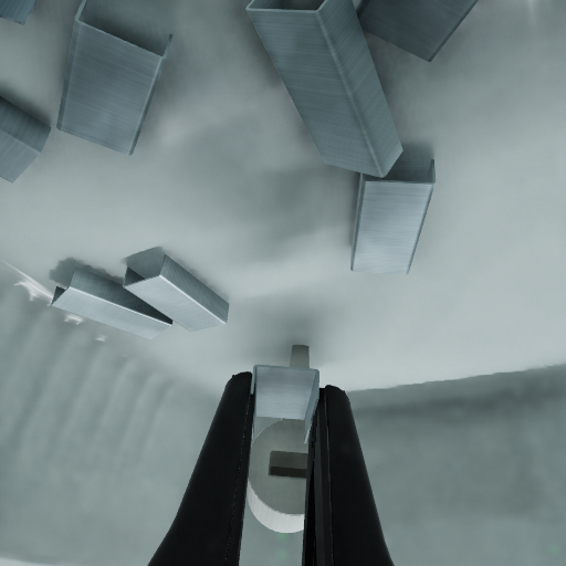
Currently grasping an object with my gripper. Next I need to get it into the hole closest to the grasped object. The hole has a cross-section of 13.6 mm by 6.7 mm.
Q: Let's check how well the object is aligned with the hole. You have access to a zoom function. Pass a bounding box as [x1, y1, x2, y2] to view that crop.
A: [200, 340, 350, 490]
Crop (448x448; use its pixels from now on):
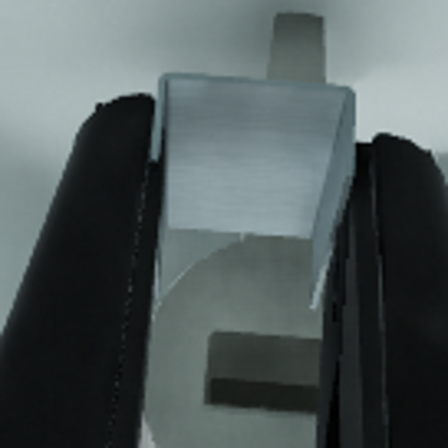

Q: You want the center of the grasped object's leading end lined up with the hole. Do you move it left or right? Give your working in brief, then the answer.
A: Leading end at x=236, y=264, hole at x=280, y=372
Gap along the axis ≈ 24.2 mm
Pushed straight in, it lands at x=222, y=344
Its miss has a component of 57.2 px left
Scale that way ≈ 10.86 px/mm
Offset = 57.2 / 10.86 = 5.3 mm
So: right

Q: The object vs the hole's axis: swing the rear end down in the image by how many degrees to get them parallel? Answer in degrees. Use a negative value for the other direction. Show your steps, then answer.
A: Leading end at x=236, y=264
20 mm back along its center line: x=248, y=174
If it were straight, that would be at x=251, y=175
The difference has a component of 1.1 px up in the image
At about 13.98 px/mm, that's 1.1 / 13.98 = 0.1 mm
Its rear end leans asin(0.1 / 20) = 0° that way
So: 0

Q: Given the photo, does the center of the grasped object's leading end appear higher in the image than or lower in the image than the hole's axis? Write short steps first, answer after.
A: Leading end at x=236, y=264, hole at x=280, y=372
Gap along the axis ≈ 24.2 mm
Pushed straight in, it lands at x=222, y=344
Its miss has a component of 27.1 px up in the image
Scale that way ≈ 11.18 px/mm
Offset = 27.1 / 11.18 = 2.4 mm
So: higher

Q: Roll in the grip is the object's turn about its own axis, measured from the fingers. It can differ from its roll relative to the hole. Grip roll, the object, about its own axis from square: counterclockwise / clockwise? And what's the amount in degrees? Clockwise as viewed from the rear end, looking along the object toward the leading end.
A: 0°
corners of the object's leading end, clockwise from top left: x=159, y=220, x=319, y=233, x=316, y=309, x=152, y=296
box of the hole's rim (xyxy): [203, 329, 355, 417]
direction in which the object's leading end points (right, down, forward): [-0.05, 0.53, 0.84]
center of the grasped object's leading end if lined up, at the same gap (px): x=303, y=296
